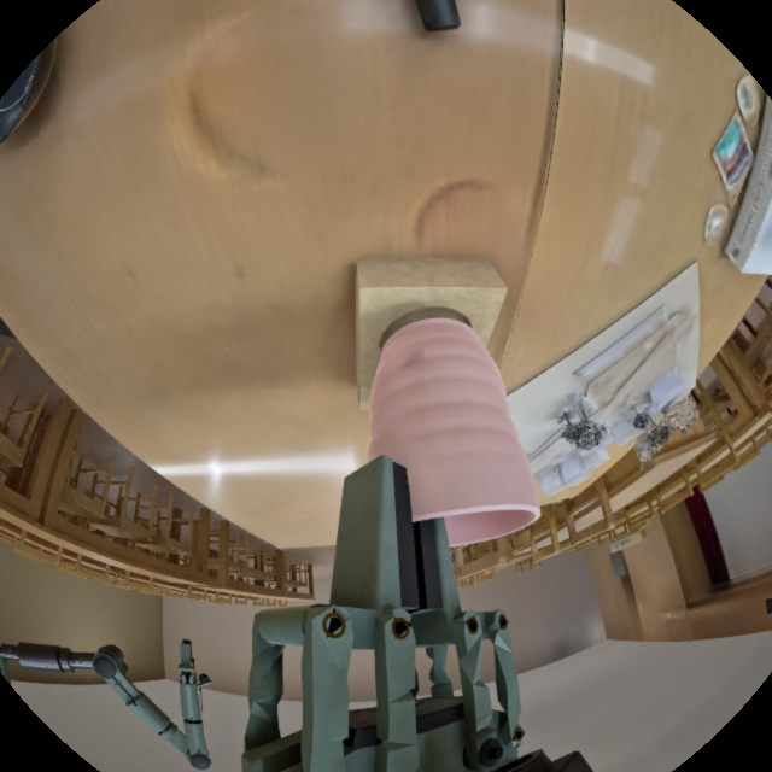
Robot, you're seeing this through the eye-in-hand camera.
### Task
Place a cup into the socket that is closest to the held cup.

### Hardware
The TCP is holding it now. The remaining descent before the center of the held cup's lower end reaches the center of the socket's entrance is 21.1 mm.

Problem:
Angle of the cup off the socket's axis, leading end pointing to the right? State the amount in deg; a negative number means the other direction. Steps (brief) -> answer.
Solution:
Leading end at (431, 354)
50 mm back along its center line: (445, 429)
If it were straight, that would be at (452, 428)
The difference has a component of 7.7 px to the left
At about 2.02 px/mm, that's 7.7 / 2.02 = 3.8 mm
Its tail end leans asin(3.8 / 50) = 4° that way, so its leading end points to the right
Final answer: 4

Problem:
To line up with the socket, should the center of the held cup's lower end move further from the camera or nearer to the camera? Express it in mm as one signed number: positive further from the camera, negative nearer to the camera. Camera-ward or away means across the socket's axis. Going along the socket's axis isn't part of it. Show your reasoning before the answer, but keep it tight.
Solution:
Leading end at (431, 354), socket at (427, 344)
Gap along the axis ≈ 21.1 mm
Pushed straight in, it lands at (424, 330)
Its miss has a component of 14.7 px nearer to the camera
Scale that way ≈ 1.09 px/mm
Offset = 14.7 / 1.09 = 13.5 mm
Final answer: 13.5
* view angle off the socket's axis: 47 deg
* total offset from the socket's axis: 13.6 mm
